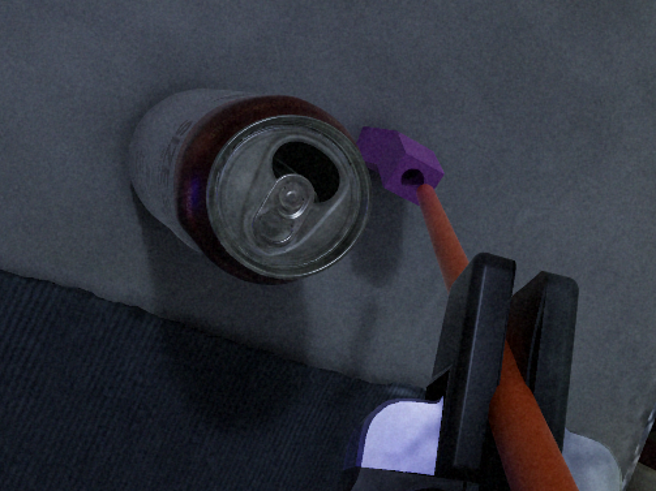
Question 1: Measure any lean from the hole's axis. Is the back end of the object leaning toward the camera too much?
Yes

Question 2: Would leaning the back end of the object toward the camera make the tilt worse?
Yes

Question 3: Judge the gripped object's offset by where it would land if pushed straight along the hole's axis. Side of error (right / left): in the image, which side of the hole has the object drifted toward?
Right
